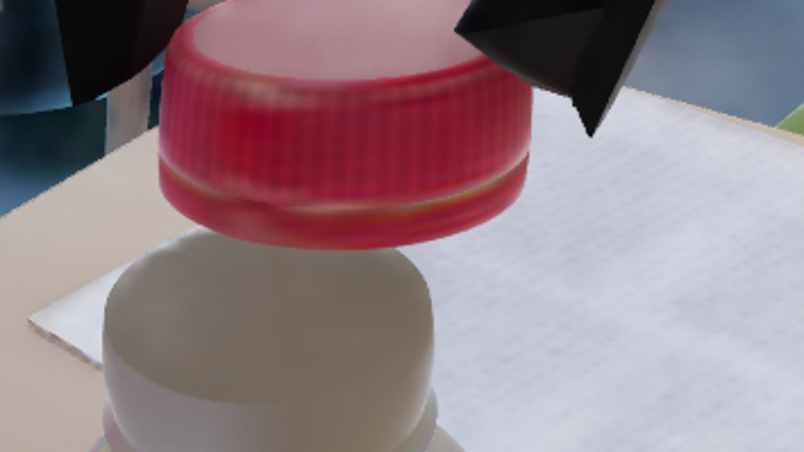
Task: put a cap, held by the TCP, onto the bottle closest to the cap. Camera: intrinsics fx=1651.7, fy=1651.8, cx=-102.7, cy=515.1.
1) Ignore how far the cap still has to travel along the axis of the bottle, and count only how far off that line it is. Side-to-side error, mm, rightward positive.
8 mm
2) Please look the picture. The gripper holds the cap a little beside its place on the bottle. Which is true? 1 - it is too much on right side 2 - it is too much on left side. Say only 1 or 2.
1
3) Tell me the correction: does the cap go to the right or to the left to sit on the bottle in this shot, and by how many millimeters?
To the left, 8 millimeters
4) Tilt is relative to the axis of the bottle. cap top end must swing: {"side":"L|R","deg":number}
{"side":"L","deg":2}
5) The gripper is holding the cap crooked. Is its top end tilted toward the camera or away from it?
away
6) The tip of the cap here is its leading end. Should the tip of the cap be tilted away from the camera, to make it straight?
Yes
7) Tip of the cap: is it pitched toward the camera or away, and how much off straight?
Toward, 9°
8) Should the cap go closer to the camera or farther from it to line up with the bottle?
Closer
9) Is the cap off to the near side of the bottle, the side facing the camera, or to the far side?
far
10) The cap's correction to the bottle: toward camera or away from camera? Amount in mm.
Toward camera, 12 mm.
